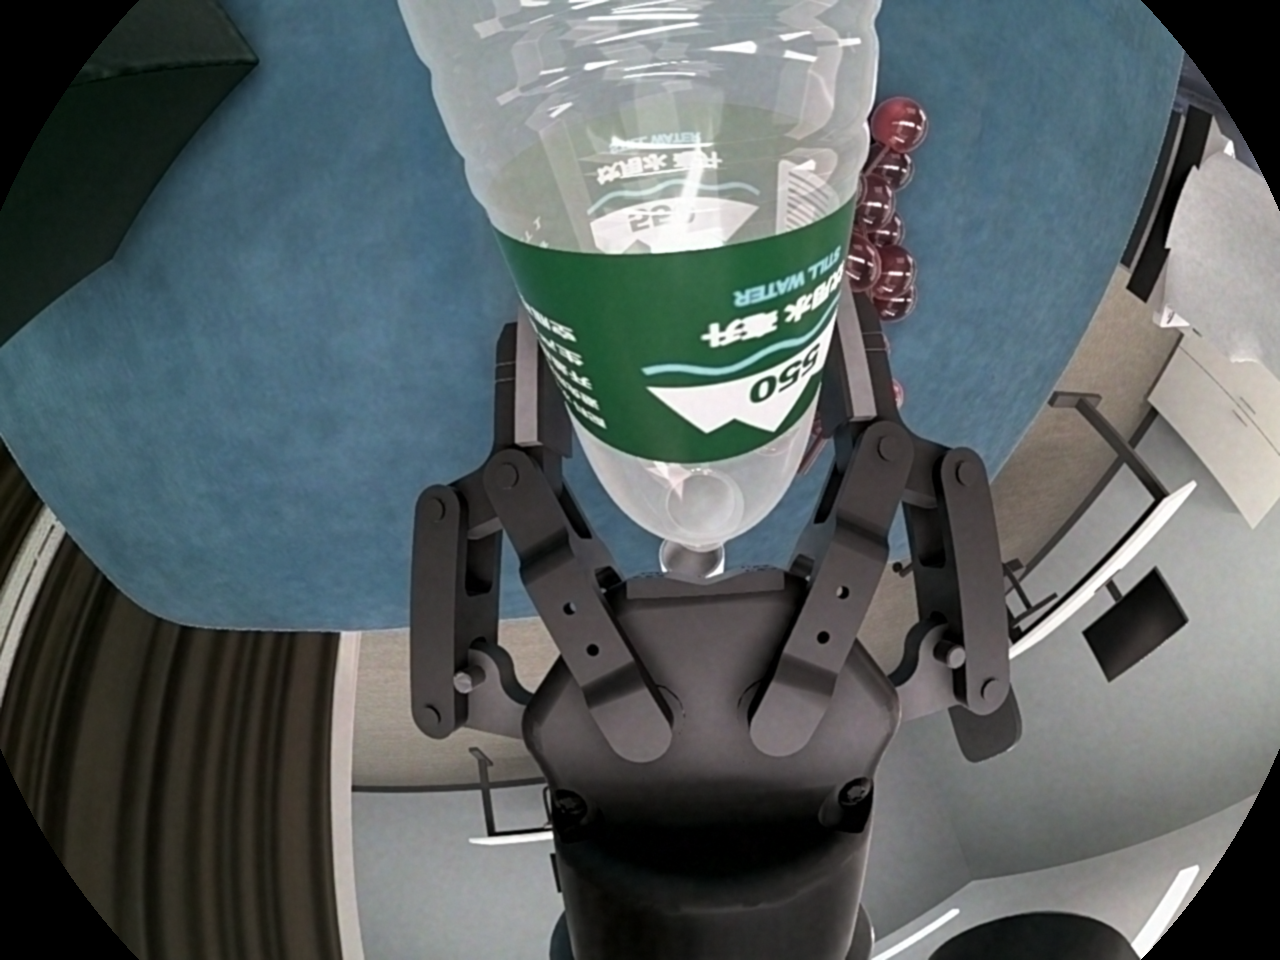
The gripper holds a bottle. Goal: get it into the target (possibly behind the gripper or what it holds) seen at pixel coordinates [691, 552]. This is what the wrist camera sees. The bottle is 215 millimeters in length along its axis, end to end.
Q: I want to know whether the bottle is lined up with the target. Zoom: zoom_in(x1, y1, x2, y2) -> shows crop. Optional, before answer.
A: zoom_in(520, 330, 850, 660)
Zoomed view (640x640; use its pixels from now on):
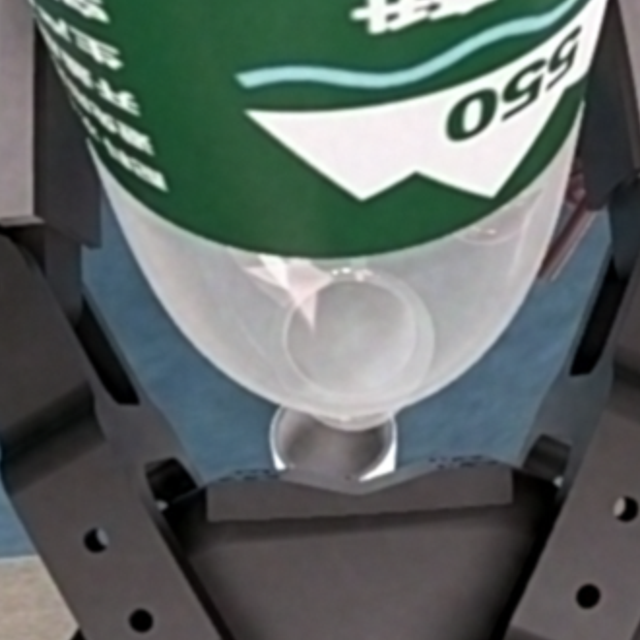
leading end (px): (353, 373)
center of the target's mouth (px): (332, 432)
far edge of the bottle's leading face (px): (348, 320)
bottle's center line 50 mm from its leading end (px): (345, 255)
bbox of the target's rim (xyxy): [278, 387, 387, 479]
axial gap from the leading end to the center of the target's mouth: 36 mm
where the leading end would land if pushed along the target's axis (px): (357, 457)
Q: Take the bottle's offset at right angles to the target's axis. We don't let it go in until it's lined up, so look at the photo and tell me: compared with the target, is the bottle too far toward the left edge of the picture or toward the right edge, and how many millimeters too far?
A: Toward the right edge, 6 mm
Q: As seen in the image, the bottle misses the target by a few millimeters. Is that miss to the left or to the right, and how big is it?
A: To the right, 6 mm
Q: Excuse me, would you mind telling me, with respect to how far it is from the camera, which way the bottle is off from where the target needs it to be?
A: Too near the camera
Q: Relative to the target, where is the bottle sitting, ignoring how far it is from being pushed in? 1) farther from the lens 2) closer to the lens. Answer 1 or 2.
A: 2
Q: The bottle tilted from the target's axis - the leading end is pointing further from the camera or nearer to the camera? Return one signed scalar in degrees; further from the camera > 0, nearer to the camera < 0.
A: 12
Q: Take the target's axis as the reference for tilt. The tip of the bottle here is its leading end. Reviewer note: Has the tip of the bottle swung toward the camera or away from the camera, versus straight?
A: The tip has swung 12° away from the camera.
